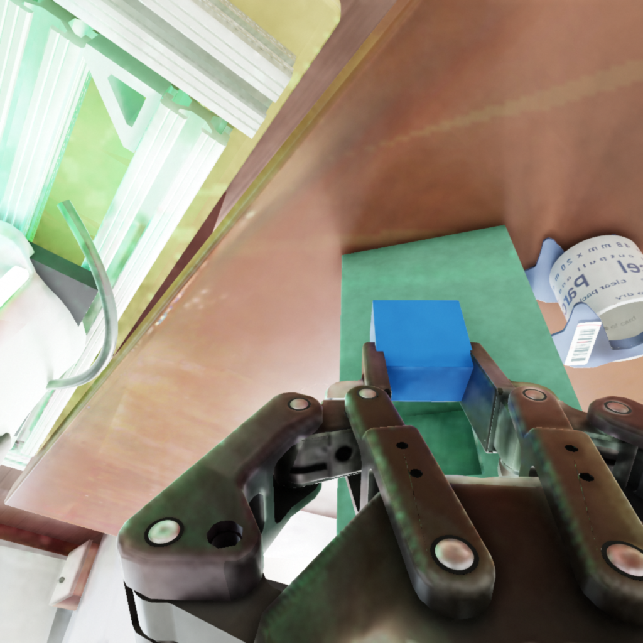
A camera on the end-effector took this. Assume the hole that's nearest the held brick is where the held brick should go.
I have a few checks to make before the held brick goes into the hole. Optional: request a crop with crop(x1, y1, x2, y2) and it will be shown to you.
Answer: crop(320, 320, 550, 550)
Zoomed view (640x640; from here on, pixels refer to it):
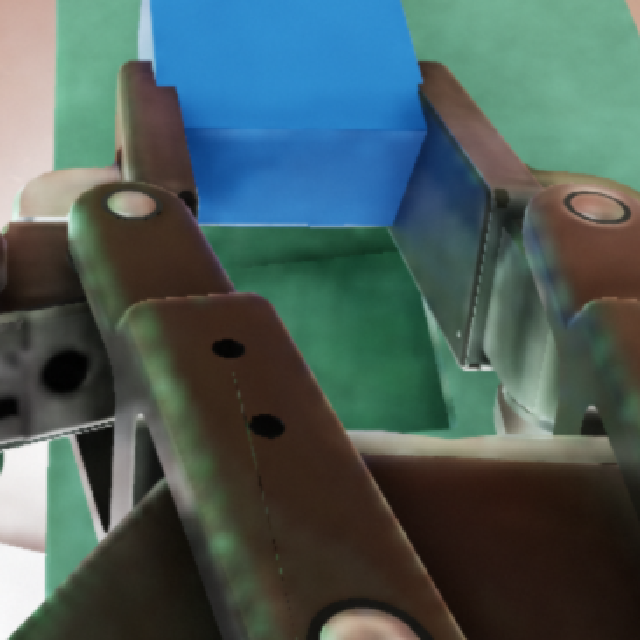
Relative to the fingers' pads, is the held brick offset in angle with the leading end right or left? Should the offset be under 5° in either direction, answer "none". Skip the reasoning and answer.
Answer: none
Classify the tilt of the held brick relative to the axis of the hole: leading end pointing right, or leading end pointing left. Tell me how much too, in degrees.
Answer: left, 14°
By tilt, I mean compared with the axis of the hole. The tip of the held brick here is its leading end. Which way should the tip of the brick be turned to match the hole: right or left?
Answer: Right
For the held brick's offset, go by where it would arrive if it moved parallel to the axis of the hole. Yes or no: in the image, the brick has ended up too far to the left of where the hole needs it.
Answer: Yes
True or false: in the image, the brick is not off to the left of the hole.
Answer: False
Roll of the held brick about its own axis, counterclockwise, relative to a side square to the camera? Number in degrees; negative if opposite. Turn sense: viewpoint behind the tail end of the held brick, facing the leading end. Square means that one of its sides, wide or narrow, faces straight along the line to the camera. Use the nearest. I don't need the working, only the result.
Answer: 15
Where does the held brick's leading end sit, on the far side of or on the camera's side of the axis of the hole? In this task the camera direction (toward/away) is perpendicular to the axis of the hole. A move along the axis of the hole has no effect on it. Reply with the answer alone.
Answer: far side
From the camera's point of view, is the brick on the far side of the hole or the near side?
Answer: The far side
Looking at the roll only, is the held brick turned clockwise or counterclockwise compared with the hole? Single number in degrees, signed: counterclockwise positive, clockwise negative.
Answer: 1
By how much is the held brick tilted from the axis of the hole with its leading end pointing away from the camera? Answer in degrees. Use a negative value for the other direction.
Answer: 0
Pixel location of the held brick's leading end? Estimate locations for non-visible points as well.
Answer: (257, 148)
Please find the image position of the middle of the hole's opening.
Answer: (297, 317)
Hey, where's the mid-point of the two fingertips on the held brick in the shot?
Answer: (271, 122)
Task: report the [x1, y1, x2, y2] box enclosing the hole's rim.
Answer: [163, 196, 458, 450]
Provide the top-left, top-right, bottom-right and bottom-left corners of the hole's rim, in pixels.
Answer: (163, 224), (408, 196), (458, 428), (175, 450)
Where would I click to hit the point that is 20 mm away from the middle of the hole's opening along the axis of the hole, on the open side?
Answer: (282, 238)
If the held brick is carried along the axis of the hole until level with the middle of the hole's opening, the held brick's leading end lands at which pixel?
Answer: (275, 240)
